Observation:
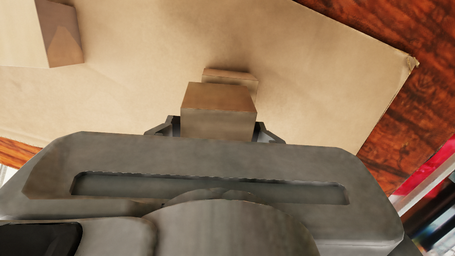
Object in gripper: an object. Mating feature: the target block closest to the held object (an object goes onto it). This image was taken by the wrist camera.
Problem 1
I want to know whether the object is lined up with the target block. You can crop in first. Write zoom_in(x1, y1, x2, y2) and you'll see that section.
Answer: zoom_in(160, 30, 310, 180)
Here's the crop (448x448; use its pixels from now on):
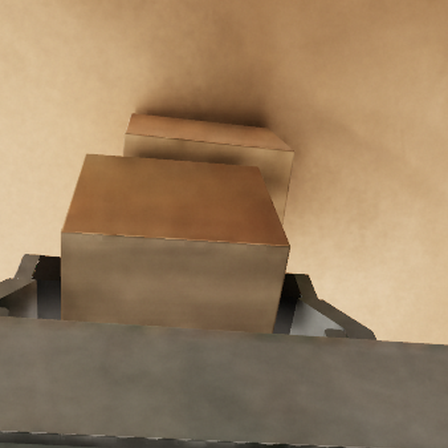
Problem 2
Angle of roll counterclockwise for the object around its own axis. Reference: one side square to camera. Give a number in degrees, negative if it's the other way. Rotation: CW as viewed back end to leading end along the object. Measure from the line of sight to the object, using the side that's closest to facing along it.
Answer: -6
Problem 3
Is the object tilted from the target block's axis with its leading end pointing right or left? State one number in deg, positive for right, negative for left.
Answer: 1
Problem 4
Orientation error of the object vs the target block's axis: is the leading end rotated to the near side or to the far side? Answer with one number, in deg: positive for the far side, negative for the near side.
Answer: -9
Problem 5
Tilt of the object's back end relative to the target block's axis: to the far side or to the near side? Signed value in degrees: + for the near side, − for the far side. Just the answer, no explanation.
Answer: -9
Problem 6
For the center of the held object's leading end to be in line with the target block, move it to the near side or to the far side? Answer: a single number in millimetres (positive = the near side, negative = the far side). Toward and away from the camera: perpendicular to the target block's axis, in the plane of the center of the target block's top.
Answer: 3
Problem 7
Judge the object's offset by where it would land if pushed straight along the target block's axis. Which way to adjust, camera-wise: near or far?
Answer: Near.
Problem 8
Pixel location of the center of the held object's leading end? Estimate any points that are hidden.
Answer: x=166, y=239
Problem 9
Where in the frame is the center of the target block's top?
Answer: x=201, y=223
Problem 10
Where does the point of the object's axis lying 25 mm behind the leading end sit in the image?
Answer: x=167, y=273
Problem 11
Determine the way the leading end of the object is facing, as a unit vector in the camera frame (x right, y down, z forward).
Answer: [-0.06, -0.51, 0.86]
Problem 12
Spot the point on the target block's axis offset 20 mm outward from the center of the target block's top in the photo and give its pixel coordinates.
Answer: x=205, y=238
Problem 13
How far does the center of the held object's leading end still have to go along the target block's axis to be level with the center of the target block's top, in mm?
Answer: 5 mm
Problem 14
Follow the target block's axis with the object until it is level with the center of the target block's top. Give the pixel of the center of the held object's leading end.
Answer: x=166, y=234
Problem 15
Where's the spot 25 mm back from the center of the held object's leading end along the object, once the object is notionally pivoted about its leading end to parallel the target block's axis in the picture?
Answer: x=167, y=261
